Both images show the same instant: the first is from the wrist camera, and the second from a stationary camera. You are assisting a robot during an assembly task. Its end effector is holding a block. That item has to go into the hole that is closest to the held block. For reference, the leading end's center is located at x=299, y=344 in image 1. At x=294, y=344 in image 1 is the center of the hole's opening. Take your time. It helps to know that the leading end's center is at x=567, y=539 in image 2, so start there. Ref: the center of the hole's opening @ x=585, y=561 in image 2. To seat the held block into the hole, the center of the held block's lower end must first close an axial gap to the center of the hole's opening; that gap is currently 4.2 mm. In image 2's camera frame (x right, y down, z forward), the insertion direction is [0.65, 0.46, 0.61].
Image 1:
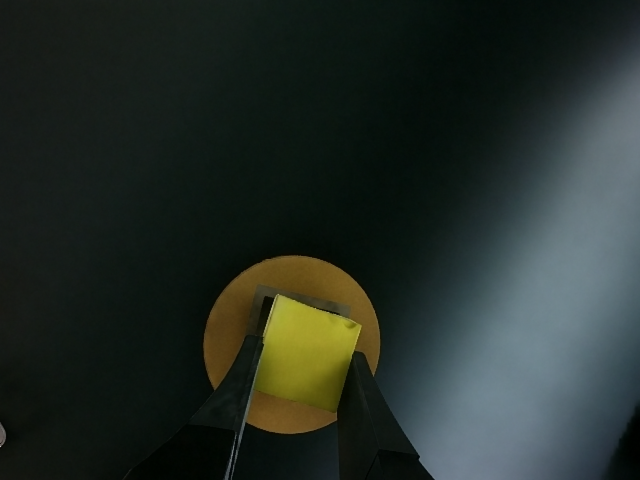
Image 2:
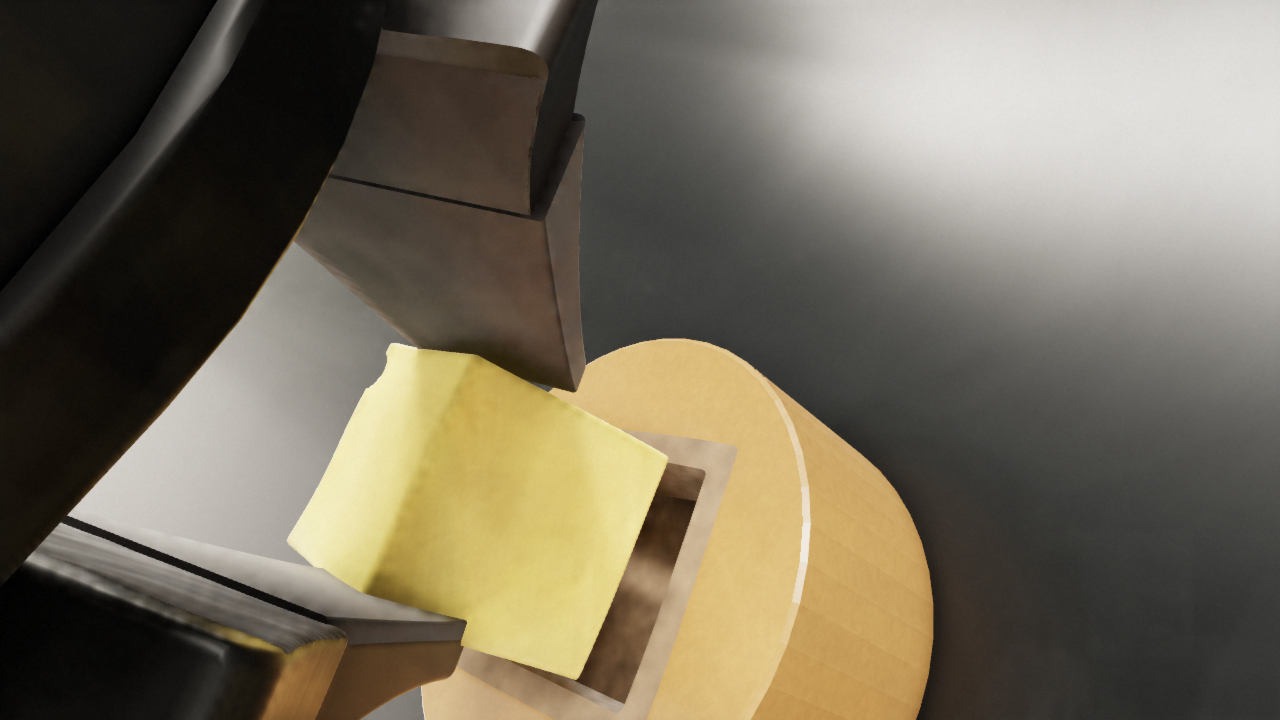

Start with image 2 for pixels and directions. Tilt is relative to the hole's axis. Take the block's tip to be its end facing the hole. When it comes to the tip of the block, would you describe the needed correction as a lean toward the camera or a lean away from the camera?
Away
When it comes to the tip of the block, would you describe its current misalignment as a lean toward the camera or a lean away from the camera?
Toward
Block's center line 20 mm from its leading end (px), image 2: x=460, y=494
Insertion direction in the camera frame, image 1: [-0.12, 0.03, 0.99]
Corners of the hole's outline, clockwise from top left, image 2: x=557, y=445, x=710, y=468, x=622, y=715, x=474, y=645
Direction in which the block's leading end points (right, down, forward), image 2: [0.72, 0.44, 0.53]
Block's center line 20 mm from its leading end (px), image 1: x=303, y=350
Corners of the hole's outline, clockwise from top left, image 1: x=263, y=295, x=341, y=311, x=324, y=392, x=245, y=377
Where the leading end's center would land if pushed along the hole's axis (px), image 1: x=298, y=342
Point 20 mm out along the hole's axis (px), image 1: x=297, y=355
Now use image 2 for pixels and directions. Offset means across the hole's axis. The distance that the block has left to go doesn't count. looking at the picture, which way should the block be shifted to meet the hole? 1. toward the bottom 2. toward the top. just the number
1
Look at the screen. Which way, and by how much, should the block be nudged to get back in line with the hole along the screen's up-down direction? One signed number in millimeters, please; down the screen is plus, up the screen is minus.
+1.8 mm
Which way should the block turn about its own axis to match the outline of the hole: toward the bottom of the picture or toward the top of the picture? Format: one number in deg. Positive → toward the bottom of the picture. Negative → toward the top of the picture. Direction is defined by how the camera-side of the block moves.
-5
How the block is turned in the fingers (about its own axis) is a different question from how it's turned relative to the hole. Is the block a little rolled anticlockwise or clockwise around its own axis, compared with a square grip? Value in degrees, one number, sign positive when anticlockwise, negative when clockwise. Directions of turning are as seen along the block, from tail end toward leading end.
-6
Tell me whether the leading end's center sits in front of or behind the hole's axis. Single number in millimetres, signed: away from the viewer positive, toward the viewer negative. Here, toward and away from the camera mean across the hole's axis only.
+1.2
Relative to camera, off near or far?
Far
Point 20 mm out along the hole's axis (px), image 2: x=490, y=517
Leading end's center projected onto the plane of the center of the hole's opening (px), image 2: x=585, y=548
